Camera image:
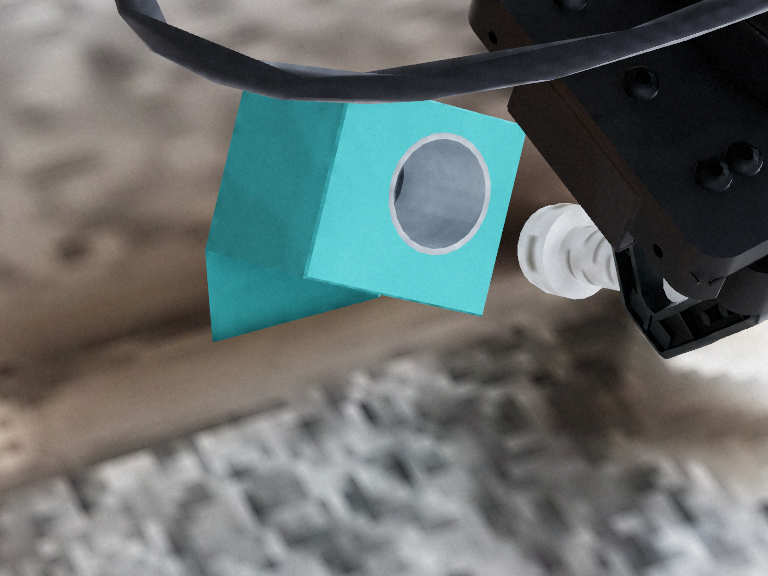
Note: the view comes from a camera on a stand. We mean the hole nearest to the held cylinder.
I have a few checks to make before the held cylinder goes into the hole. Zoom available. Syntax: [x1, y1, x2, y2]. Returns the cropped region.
[350, 50, 700, 400]
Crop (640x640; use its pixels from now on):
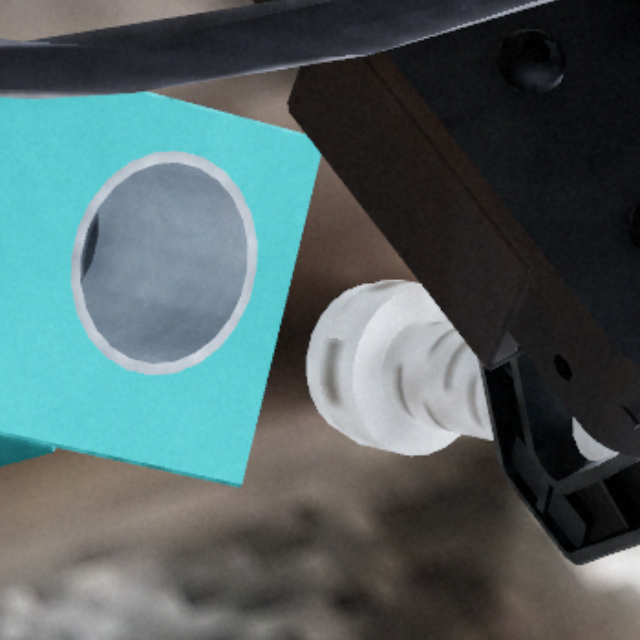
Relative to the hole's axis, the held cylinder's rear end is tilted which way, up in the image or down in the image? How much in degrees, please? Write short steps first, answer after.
Leading end at (366, 359)
20 mm back along its center line: (478, 382)
If it were straight, that would be at (477, 386)
The difference has a component of 3.9 px up in the image
At about 9.38 px/mm, that's 3.9 / 9.38 = 0.4 mm
Its rear end leans asin(0.4 / 20) = 1° that way, so its leading end points down in the image
Final answer: 1 degree up
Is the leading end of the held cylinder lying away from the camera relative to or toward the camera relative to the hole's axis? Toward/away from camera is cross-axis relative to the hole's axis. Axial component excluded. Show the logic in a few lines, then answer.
Leading end at (366, 359), hole at (165, 263)
Gap along the axis ≈ 33.3 mm
Pushed straight in, it lands at (193, 319)
Its miss has a component of 40.6 px away from the camera
Scale that way ≈ 7.11 px/mm
Offset = 40.6 / 7.11 = 5.7 mm
Final answer: away
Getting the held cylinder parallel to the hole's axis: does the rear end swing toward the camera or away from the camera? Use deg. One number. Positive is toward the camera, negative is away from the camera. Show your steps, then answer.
If it were straight, the held cylinder would be seen about 38° from end-on
It's seen about 38° from end-on
Its rear end leans 38 - 38 = 0°
Final answer: 0
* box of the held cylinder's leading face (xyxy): [303, 282, 427, 436]
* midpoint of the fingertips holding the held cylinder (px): (624, 448)
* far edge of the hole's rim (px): (245, 281)
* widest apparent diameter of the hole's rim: 203 px
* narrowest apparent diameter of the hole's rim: 165 px
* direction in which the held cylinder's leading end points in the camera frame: [-0.55, -0.13, 0.82]
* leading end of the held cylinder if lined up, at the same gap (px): (336, 301)
